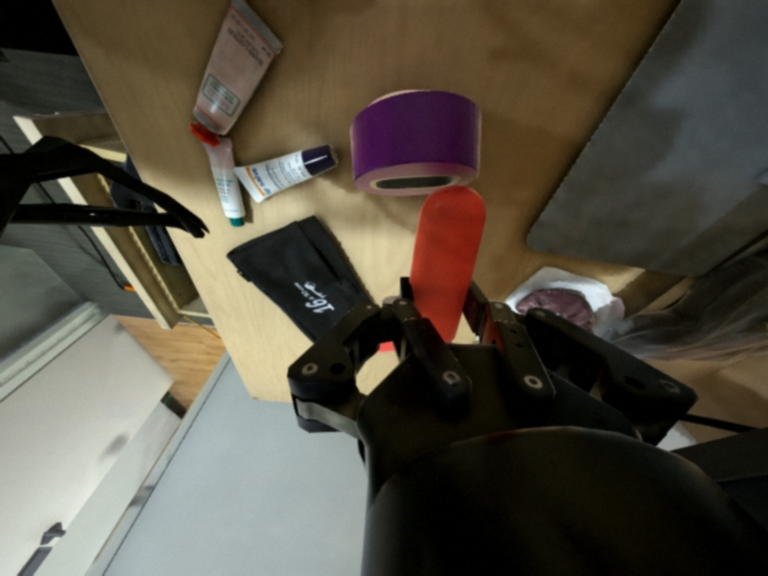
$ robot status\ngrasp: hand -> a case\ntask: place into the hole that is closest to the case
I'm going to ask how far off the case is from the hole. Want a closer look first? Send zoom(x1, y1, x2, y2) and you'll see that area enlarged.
zoom(320, 120, 630, 430)
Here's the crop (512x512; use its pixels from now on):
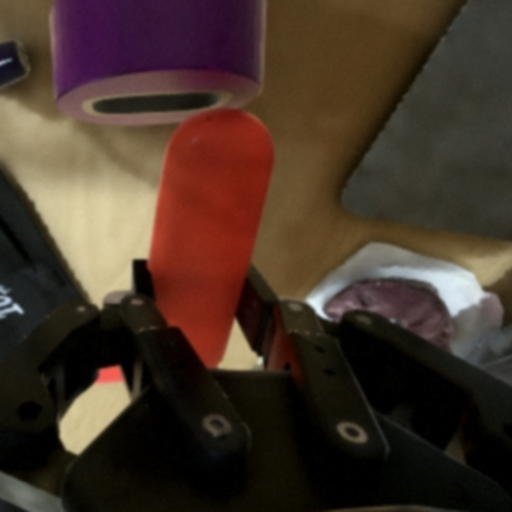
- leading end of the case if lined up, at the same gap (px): [155, 118]
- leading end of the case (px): [227, 110]
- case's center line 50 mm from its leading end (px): [200, 244]
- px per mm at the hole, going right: 3.0
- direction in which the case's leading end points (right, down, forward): [0.01, -0.79, -0.61]
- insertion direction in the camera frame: [-0.04, -0.98, -0.19]
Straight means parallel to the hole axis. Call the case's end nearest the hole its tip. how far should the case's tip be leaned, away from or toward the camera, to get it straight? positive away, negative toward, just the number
+26°
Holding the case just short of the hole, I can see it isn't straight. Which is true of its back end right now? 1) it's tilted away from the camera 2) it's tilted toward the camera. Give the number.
1
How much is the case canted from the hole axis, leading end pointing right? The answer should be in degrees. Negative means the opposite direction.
8
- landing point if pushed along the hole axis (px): [227, 95]
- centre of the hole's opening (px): [155, 104]
